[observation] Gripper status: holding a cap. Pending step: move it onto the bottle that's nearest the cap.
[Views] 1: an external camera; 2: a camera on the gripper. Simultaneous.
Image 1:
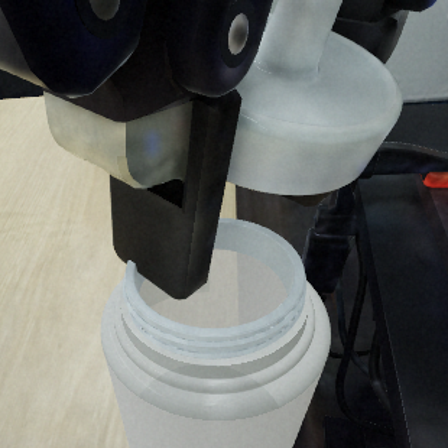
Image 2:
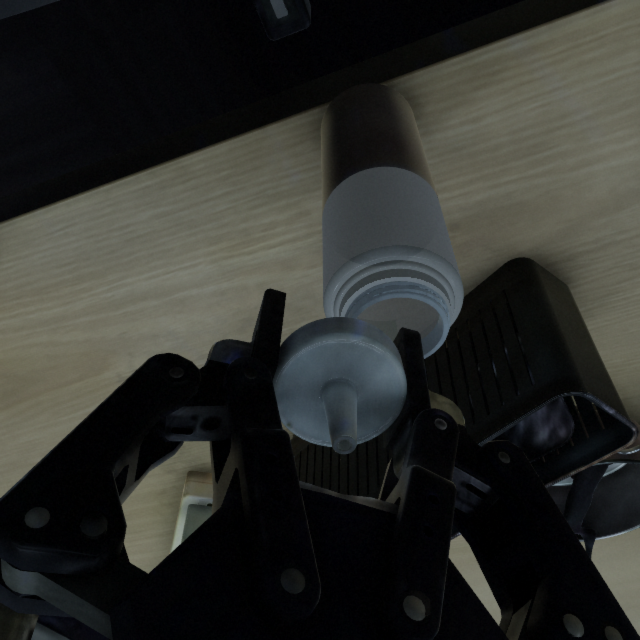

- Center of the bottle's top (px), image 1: (211, 267)
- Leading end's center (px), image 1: (260, 123)
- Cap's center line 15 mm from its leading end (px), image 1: (297, 33)
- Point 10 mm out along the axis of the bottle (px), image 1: (212, 224)
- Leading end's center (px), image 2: (337, 374)
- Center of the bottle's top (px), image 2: (397, 332)
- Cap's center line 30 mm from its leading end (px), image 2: (343, 436)
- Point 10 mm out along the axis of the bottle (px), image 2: (400, 354)
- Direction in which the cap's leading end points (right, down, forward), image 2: [-0.03, -0.45, 0.89]
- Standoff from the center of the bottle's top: 19.2 mm
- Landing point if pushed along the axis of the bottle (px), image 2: (335, 330)
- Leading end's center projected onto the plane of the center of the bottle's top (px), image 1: (250, 211)
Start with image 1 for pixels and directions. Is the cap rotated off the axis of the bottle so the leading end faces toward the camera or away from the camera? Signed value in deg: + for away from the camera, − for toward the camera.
7
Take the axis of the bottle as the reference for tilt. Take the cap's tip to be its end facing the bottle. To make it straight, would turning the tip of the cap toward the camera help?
Yes
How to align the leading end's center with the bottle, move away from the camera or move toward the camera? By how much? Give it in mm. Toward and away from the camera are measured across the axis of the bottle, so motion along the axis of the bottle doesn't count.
Toward, 19.2 mm
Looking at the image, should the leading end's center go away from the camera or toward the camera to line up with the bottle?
Toward
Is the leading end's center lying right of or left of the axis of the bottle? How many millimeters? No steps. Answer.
Right, 6.9 mm
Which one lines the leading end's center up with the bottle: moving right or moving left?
Left
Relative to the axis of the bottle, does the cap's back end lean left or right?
Right
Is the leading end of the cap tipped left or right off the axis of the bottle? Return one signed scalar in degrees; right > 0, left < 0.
-15
